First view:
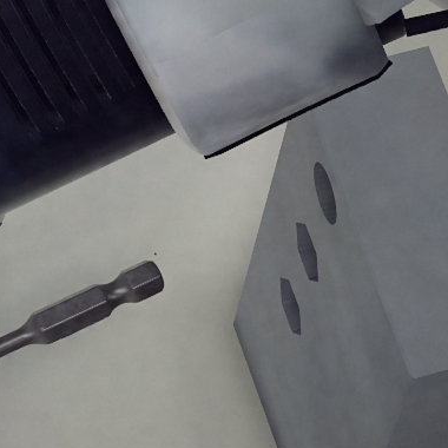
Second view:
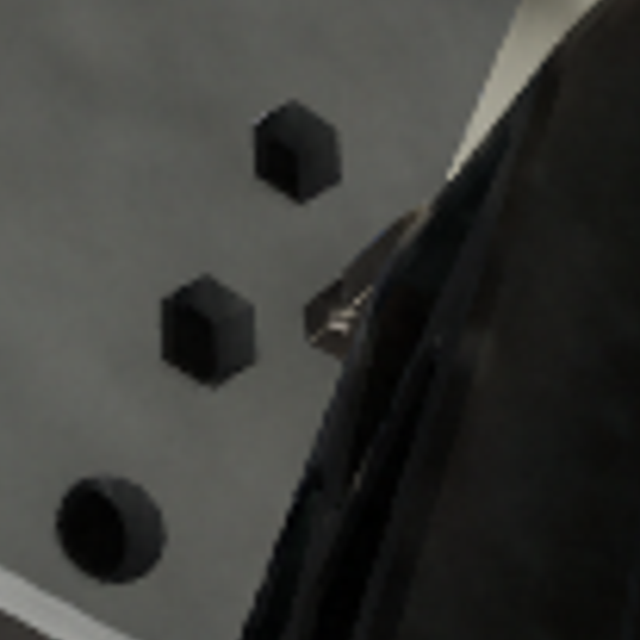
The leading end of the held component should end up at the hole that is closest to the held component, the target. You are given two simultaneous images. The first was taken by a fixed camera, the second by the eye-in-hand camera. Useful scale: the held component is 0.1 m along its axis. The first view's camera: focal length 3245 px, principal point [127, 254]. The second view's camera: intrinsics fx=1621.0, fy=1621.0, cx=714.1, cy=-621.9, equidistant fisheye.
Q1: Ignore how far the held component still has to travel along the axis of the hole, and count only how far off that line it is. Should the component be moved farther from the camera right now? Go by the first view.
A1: Yes
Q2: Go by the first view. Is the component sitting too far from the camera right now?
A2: No
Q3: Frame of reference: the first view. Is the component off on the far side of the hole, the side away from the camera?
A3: No
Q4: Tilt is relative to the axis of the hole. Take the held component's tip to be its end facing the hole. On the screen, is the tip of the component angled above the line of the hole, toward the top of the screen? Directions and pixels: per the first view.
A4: Yes
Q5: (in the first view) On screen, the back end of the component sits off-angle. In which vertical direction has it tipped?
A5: Down
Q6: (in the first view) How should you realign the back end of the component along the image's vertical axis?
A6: Tilt it up
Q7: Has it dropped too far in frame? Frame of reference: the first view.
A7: No
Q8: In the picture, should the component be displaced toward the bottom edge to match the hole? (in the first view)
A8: Yes
